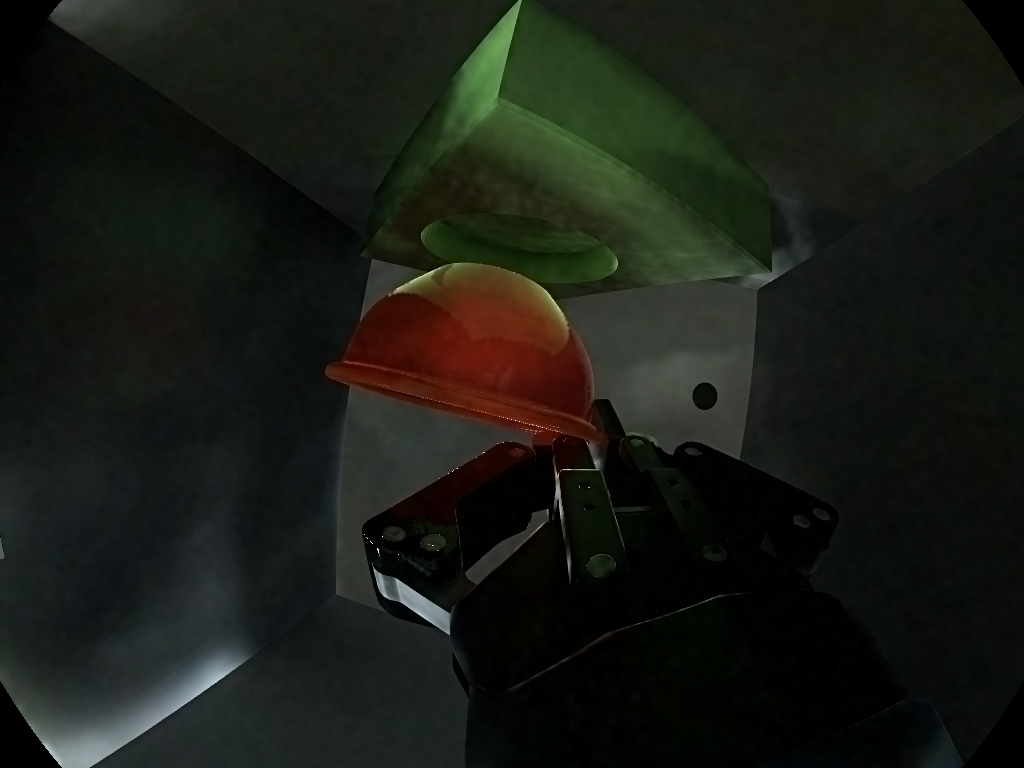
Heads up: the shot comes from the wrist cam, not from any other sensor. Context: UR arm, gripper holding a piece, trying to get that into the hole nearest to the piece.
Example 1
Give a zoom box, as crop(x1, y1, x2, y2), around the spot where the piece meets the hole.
crop(290, 130, 670, 510)
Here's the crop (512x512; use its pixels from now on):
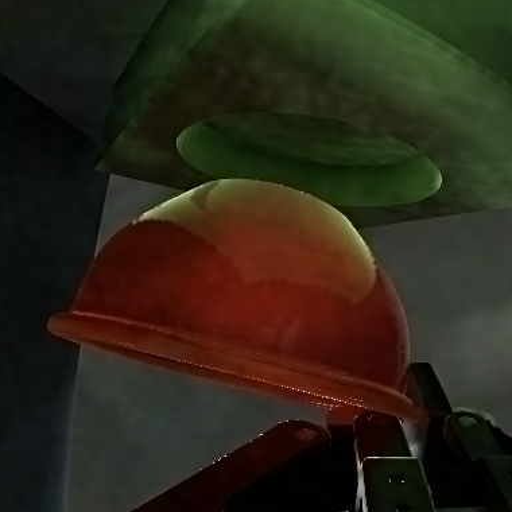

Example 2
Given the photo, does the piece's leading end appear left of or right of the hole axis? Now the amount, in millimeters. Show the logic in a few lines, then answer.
Leading end at [274, 214], hole at [308, 168]
Gap along the axis ≈ 14.8 mm
Pushed straight in, it lands at [281, 168]
Its miss has a component of 26.2 px left
Scale that way ≈ 3.27 px/mm
Offset = 26.2 / 3.27 = 8.0 mm
So: 8.0 mm left

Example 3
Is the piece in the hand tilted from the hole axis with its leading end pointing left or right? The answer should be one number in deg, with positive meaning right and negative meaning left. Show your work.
Leading end at [274, 214]
50 mm back along its center line: [233, 373]
If it were straight, that would be at [249, 376]
The difference has a component of 15.6 px left
At about 3.38 px/mm, that's 15.6 / 3.38 = 4.6 mm
Its rear end leans asin(4.6 / 50) = 5° that way, so its leading end points right
So: 5

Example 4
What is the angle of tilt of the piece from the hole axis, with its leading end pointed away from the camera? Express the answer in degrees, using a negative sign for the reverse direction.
7

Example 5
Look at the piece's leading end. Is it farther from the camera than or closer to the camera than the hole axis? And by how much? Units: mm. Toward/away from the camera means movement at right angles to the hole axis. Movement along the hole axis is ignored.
4.6 mm farther

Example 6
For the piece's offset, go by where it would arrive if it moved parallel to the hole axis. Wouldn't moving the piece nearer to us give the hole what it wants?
Yes

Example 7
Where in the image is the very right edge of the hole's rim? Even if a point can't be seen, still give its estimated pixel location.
[435, 191]

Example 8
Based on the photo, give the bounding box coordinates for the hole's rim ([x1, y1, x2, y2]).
[176, 112, 441, 206]

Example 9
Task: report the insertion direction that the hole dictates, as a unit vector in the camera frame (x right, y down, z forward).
[0.15, -0.99, 0.00]

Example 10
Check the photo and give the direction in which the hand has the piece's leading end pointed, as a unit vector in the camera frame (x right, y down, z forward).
[0.23, -0.96, 0.13]
